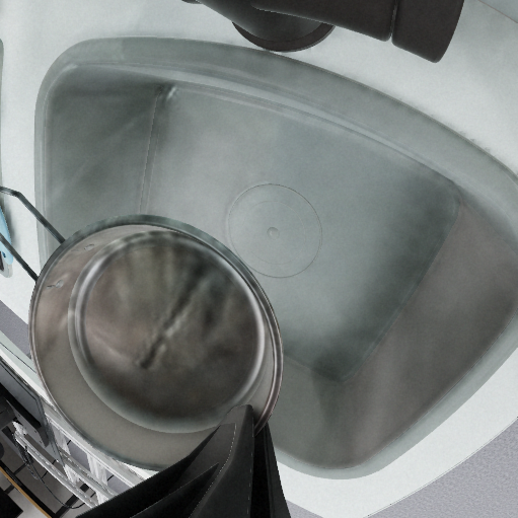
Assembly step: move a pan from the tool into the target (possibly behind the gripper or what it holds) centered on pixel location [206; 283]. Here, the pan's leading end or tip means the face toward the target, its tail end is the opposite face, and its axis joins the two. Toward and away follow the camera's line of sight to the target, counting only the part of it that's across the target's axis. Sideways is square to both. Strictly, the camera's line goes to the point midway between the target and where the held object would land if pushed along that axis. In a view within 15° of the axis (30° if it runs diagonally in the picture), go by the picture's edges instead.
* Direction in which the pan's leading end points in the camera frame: [0.24, -0.22, 0.95]
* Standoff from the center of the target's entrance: 18.6 mm
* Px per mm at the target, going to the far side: 1.8
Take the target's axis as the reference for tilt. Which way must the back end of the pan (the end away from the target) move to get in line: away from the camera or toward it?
Away from the camera
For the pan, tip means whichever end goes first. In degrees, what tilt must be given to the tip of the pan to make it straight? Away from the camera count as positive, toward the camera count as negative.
-25°
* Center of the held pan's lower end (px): (162,336)
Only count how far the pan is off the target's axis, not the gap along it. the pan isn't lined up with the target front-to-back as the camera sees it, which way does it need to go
forward, toward the camera
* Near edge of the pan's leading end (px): (238,269)
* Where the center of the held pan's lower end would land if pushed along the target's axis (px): (186,315)
